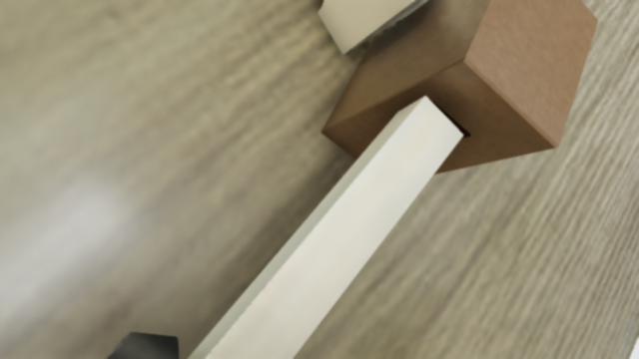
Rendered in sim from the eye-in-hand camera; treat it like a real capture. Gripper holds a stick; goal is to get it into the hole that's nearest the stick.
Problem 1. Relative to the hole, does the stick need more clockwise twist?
Yes.
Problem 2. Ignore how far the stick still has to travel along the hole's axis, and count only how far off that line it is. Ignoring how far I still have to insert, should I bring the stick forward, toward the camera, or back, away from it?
I should bring it back.
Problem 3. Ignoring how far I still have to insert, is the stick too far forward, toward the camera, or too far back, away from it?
It's too far forward.
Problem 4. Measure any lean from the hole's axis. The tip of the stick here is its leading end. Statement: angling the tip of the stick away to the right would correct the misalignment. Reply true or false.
false
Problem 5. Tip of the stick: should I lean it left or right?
Left.
